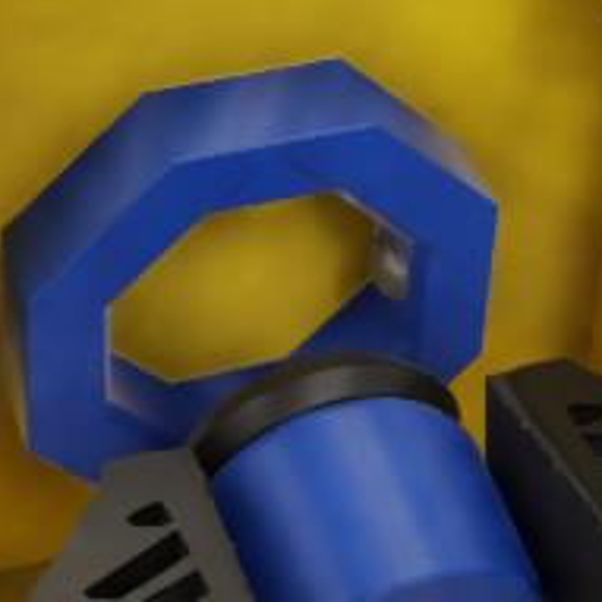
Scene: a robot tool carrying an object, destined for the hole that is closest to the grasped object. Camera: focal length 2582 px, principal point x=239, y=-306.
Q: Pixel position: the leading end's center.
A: x=305, y=437

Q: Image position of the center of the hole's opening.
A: x=264, y=331

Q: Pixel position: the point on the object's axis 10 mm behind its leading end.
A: x=352, y=555

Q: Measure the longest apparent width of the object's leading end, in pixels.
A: 291

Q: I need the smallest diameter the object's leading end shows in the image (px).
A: 162

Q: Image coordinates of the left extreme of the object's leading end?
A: x=171, y=497

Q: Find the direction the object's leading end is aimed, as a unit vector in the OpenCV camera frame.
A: [-0.31, -0.60, 0.74]

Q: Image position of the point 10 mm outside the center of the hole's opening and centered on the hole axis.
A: x=309, y=430

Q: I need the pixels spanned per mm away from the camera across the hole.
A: 9.3

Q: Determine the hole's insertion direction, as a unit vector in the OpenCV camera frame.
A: [-0.31, -0.50, 0.81]

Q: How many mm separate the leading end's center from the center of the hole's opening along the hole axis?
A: 7 mm

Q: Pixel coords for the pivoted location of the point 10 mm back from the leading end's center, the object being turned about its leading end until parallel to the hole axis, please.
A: x=354, y=543

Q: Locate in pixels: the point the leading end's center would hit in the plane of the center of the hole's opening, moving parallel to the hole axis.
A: x=272, y=366

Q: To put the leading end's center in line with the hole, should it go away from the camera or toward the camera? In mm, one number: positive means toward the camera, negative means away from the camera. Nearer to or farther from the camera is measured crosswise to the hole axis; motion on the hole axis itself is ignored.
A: +4

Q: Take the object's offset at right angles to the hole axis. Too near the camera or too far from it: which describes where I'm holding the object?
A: Too far from it.

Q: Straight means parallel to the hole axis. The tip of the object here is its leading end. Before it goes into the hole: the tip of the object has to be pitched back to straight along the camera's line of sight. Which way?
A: Away from the lens

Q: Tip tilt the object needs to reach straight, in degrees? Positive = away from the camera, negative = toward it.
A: +7°
